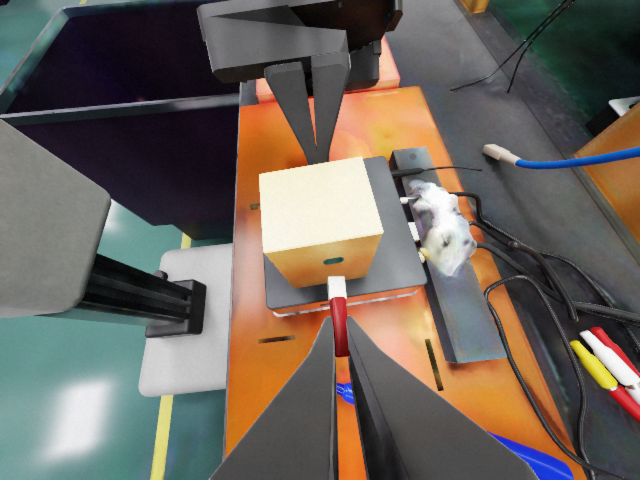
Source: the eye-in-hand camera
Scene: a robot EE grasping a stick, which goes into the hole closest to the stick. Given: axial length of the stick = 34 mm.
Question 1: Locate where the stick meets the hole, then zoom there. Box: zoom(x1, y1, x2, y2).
zoom(260, 240, 370, 350)
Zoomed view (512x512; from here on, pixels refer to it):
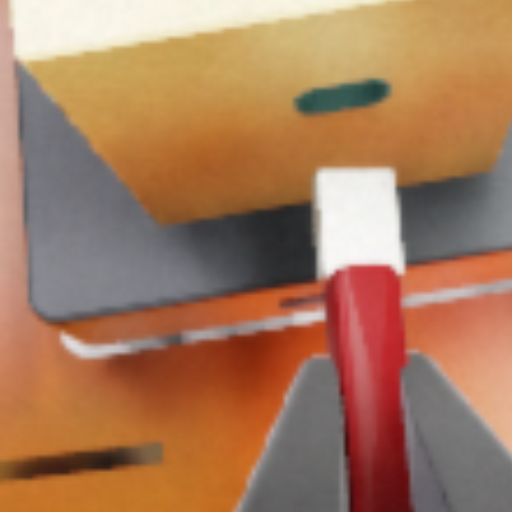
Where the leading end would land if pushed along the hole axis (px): (340, 109)
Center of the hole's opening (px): (342, 97)
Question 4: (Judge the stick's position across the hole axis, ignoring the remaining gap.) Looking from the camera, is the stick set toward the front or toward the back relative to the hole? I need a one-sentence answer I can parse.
It is set toward the back.
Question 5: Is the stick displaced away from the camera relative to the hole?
Yes
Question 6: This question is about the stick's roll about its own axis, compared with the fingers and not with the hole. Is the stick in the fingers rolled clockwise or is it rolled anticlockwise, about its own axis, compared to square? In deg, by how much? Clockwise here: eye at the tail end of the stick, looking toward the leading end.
Hard to tell from this view: somewhere between 28.0 degrees clockwise and 0.0 degrees. A closer look or another angle would help.
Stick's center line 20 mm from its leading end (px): (369, 379)
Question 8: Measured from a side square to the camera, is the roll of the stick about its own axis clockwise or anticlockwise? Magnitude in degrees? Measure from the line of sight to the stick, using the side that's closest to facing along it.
Can't tell exactly from this view: probably between 32.0 degrees clockwise and 4.0 degrees clockwise. A closer look or another angle would help.
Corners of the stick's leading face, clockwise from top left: (317, 169), (394, 168), (386, 177), (310, 178)
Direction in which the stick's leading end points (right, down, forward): [-0.05, -0.92, 0.39]
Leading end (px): (352, 173)
